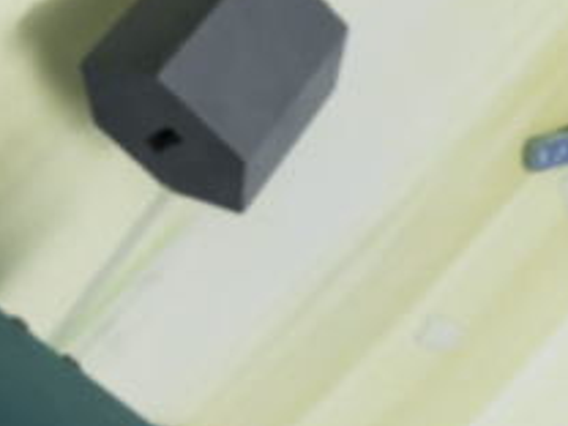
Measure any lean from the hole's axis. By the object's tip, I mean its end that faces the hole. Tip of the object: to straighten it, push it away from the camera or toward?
Away
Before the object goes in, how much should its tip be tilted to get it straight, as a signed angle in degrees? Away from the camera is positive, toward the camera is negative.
+8°
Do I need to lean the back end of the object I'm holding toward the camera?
Yes.
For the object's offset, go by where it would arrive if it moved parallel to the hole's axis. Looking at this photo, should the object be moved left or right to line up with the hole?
It should be moved left.
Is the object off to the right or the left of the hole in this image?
The right
